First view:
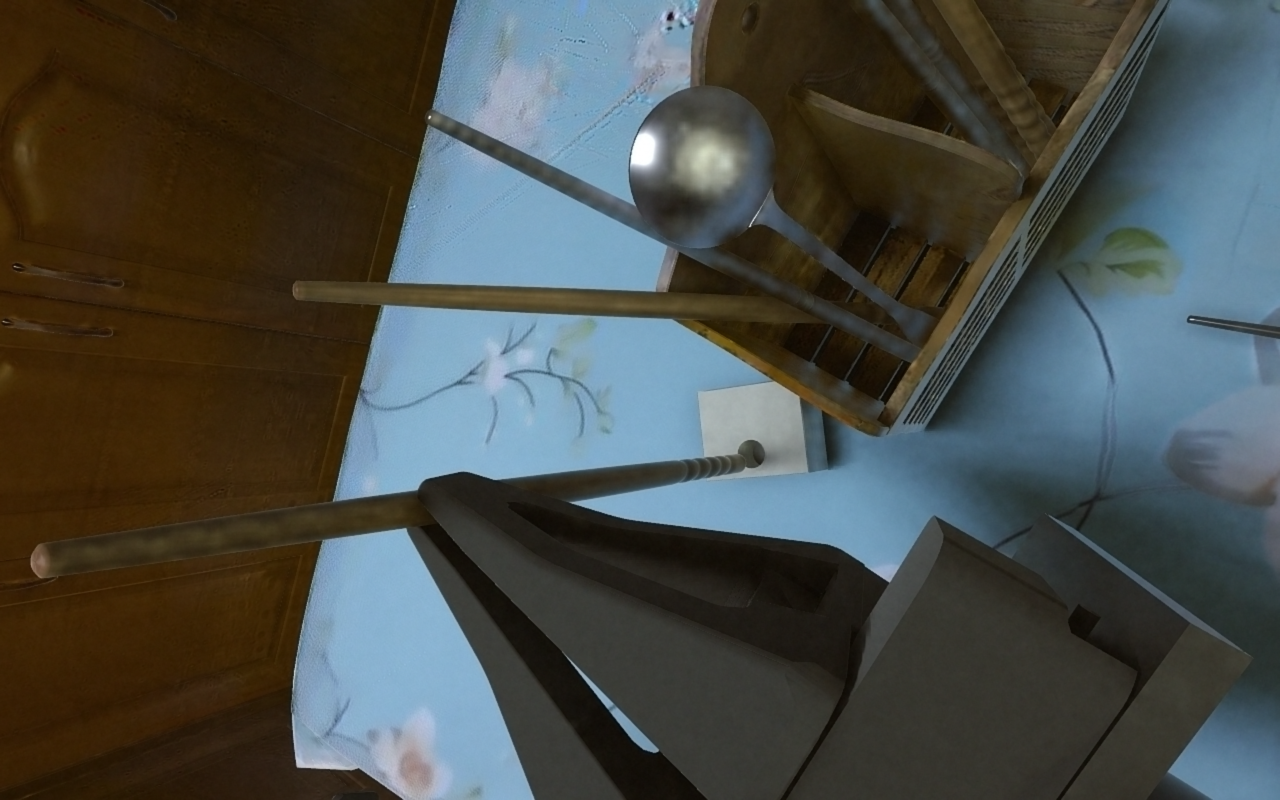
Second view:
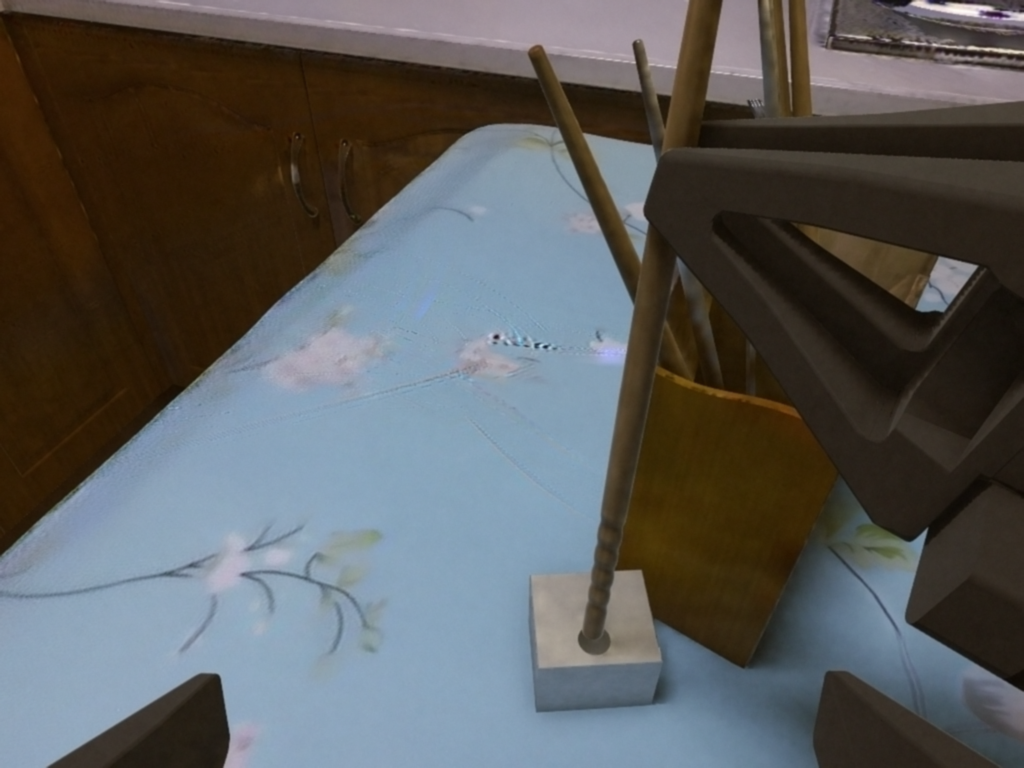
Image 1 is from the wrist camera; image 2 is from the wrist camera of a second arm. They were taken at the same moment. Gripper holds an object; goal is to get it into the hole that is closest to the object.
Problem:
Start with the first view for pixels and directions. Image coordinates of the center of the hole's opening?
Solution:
(751, 454)
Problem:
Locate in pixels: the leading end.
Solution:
(737, 463)
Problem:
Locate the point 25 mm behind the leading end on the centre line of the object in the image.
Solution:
(717, 466)
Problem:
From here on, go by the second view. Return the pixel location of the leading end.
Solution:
(592, 631)
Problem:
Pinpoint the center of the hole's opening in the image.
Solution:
(594, 639)
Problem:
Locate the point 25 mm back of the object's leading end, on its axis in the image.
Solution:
(599, 593)
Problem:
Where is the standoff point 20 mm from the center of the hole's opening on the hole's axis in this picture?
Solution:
(598, 610)
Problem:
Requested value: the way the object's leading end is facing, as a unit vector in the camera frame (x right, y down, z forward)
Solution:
[-0.02, 0.74, 0.67]
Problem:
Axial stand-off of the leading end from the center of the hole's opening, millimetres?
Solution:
12 mm
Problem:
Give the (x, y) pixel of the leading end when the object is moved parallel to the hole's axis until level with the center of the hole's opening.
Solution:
(590, 648)
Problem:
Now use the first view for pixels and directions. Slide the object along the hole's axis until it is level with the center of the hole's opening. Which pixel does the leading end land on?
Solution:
(747, 462)
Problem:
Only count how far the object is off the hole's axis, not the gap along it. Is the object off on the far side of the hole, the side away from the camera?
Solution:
Yes
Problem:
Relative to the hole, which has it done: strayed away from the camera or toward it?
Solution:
away
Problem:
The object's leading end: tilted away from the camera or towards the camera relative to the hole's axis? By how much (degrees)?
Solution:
1 deg away
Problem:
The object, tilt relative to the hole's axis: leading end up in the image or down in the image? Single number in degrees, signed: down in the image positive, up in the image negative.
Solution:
-1
